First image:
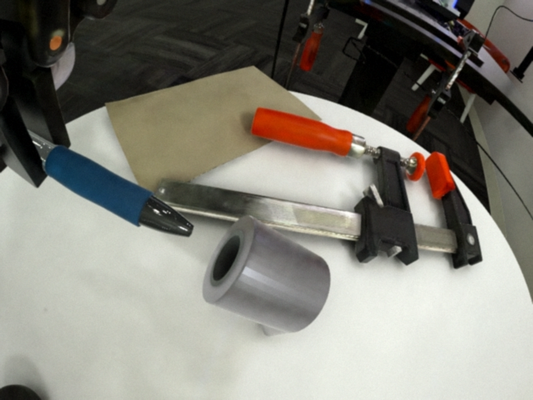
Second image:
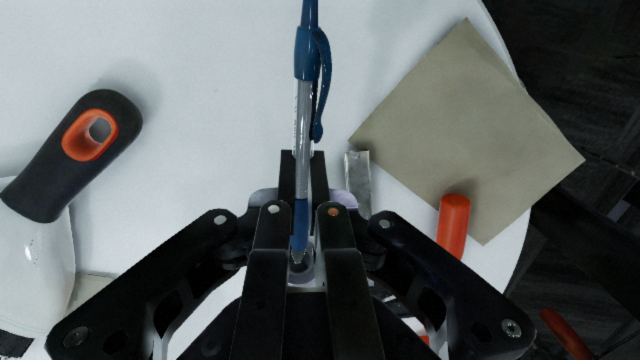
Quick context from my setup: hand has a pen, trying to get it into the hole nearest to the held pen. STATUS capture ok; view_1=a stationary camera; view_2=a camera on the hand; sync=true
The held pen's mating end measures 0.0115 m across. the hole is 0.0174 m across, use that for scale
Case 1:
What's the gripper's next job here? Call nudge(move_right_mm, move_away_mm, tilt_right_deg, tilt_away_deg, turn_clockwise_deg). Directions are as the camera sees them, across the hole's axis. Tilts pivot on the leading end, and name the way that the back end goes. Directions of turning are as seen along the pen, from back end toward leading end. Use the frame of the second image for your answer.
nudge(0.2, 7.8, 0, -14, 0)

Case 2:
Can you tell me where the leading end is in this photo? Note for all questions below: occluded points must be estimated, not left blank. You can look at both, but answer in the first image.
(192, 231)

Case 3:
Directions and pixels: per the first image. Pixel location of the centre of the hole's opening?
(225, 257)

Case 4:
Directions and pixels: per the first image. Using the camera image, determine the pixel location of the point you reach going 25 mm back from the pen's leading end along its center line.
(120, 196)

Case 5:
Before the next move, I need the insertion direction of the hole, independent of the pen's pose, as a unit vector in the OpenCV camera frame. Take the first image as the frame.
[0.79, 0.51, 0.35]

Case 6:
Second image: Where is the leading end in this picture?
(297, 261)

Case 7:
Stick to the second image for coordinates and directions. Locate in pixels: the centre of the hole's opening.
(297, 260)

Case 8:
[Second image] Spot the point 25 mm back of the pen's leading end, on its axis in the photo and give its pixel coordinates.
(299, 232)

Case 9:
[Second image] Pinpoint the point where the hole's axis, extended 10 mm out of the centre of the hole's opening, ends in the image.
(298, 253)

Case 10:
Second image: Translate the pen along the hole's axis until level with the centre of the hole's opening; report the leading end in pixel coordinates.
(296, 271)

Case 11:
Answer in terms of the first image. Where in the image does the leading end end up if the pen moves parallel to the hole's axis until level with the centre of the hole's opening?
(235, 255)

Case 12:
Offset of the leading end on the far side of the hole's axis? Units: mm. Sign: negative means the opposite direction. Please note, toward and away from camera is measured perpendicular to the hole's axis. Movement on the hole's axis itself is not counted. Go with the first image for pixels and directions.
-7.5

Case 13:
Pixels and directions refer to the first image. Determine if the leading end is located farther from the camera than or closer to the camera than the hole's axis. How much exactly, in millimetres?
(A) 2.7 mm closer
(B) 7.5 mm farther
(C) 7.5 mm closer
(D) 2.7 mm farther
C

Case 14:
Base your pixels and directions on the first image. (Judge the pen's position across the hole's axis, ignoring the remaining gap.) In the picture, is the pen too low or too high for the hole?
It's too high in the picture.

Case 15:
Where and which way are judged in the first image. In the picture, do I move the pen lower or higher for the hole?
Move it lower in the picture.
